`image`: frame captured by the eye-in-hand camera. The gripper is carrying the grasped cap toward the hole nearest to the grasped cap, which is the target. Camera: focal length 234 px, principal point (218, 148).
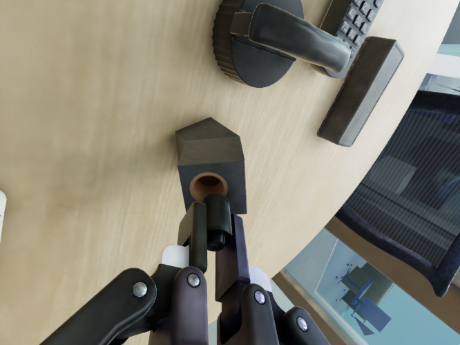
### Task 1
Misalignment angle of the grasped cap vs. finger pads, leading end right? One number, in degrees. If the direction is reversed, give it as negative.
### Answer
0
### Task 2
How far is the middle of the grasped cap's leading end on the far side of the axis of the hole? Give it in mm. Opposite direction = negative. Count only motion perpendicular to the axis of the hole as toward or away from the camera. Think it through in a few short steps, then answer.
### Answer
Leading end at (215, 202), hole at (208, 188)
Gap along the axis ≈ 5.5 mm
Pushed straight in, it lands at (215, 196)
Its miss has a component of 7.4 px away from the camera
Scale that way ≈ 1.4 px/mm
Offset = 7.4 / 1.4 = 5.3 mm
Answer: +5.3
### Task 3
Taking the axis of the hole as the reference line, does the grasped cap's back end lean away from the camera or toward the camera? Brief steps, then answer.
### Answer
Leading end at (215, 202)
20 mm back along its center line: (214, 233)
If it were straight, that would be at (214, 227)
The difference has a component of 6.8 px away from the camera
At about 1.52 px/mm, that's 6.8 / 1.52 = 4.5 mm
Its back end leans asin(4.5 / 20) = 13° that way, so its leading end points toward the camera
Answer: away
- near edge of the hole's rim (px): (209, 175)
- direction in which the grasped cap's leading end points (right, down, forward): [0.02, -0.61, 0.79]
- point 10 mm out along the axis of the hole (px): (207, 199)
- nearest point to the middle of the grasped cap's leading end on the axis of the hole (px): (208, 194)
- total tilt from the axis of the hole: 13°
